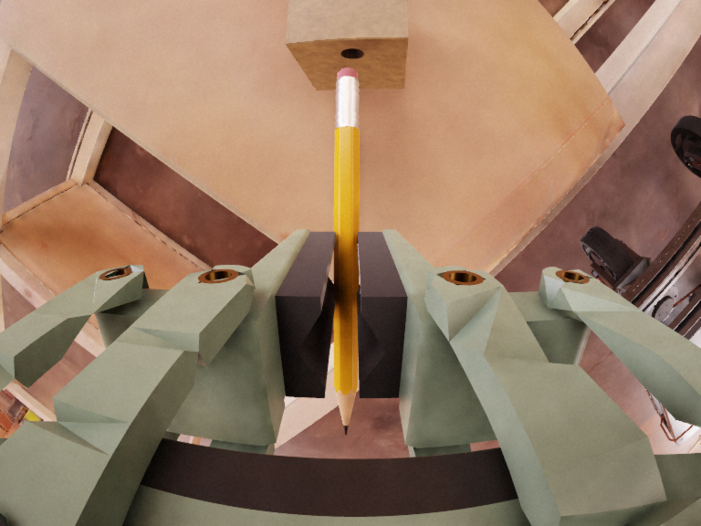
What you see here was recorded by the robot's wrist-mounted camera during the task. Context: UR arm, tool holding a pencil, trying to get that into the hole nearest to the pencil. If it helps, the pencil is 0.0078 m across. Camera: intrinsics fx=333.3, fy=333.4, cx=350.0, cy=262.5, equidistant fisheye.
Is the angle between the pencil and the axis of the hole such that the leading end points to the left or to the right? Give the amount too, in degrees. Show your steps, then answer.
Leading end at (347, 71)
50 mm back along its center line: (346, 216)
If it were straight, that would be at (344, 217)
The difference has a component of 1.7 px to the right
At about 3.19 px/mm, that's 1.7 / 3.19 = 0.5 mm
Its back end leans asin(0.5 / 50) = 1° that way, so its leading end points to the left
Final answer: 1° left
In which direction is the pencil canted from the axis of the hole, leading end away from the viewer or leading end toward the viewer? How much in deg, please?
5° away
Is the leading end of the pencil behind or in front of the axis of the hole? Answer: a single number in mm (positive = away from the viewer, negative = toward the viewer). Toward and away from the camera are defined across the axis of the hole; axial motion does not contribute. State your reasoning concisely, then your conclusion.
Leading end at (347, 71), hole at (352, 53)
Gap along the axis ≈ 9.8 mm
Pushed straight in, it lands at (348, 46)
Its miss has a component of 6.9 px toward the viewer
Scale that way ≈ 1.27 px/mm
Offset = 6.9 / 1.27 = 5.4 mm
Final answer: -5.4
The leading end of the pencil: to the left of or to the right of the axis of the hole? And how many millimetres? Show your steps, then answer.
Leading end at (347, 71), hole at (352, 53)
Gap along the axis ≈ 9.8 mm
Pushed straight in, it lands at (348, 46)
Its miss has a component of 4.4 px to the left
Scale that way ≈ 2.87 px/mm
Offset = 4.4 / 2.87 = 1.5 mm
Final answer: 1.5 mm left
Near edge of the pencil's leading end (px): (347, 66)
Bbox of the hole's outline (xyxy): [340, 48, 364, 58]
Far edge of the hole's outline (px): (352, 58)
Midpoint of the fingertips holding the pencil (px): (346, 267)
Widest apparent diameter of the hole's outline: 23 px
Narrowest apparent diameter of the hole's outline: 10 px
